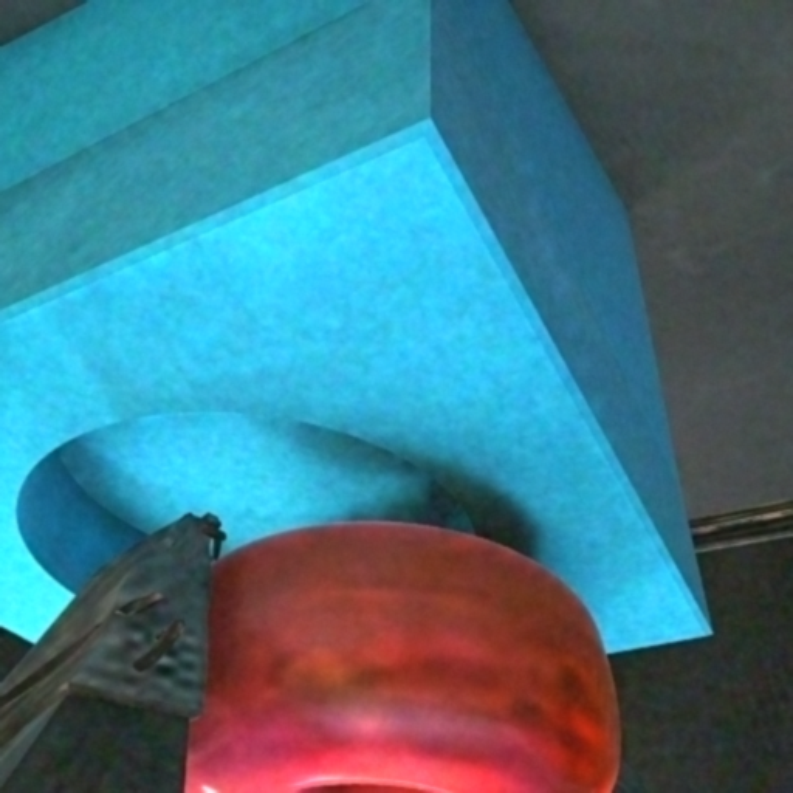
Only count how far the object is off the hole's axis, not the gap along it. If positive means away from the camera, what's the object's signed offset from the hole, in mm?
+1.9 mm
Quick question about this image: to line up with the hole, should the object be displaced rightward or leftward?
It should be displaced leftward.
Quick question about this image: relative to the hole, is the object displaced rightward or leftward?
It's displaced rightward.
